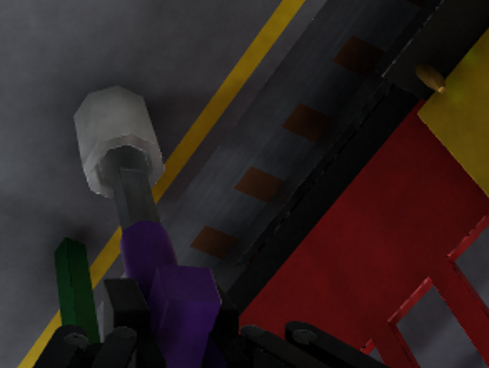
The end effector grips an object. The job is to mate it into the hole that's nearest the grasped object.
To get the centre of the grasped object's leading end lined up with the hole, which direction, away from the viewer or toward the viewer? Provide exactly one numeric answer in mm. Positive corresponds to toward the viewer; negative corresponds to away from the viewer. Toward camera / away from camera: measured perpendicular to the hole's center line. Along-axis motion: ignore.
2.6
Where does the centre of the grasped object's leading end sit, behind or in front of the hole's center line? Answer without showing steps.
Behind
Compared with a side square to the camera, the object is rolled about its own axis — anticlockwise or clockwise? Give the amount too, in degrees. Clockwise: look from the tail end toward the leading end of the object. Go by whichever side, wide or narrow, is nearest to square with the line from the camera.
23° clockwise
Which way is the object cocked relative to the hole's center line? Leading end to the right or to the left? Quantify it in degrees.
0°
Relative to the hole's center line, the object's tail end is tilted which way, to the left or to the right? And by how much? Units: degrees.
0°
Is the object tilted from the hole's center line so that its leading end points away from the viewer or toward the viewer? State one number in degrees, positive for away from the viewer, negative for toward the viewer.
0
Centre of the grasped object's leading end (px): (128, 176)
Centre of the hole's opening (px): (124, 168)
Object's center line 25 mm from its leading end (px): (144, 241)
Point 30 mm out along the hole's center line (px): (143, 247)
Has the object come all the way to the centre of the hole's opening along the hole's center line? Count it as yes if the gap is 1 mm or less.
Yes
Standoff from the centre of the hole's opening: 0.5 mm
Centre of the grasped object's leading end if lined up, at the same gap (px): (124, 169)
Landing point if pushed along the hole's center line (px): (127, 175)
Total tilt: 0°
